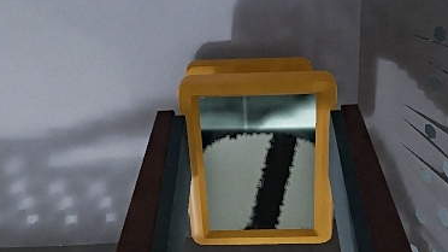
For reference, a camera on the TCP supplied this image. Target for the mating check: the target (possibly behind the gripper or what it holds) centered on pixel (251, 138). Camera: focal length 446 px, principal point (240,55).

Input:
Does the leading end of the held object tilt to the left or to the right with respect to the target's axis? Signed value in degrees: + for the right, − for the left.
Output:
+1

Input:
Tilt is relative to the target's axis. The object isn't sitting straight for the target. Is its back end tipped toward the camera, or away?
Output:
Away

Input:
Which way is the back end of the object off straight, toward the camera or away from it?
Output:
Away from the camera, by 4°.

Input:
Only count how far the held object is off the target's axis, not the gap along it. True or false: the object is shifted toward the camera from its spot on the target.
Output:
True

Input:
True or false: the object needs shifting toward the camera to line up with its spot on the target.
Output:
False

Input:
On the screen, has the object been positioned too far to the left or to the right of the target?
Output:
It has been positioned too far to the right.

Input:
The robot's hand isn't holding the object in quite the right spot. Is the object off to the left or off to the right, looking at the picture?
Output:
It's off to the right.

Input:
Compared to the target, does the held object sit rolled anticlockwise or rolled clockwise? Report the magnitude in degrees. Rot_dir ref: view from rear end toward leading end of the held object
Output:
0°
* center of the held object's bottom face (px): (259,155)
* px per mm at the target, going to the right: 3.0
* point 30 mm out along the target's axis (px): (252,188)
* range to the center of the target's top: 15.4 cm
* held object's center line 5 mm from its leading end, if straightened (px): (259,164)
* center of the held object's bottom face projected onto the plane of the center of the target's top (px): (257,124)
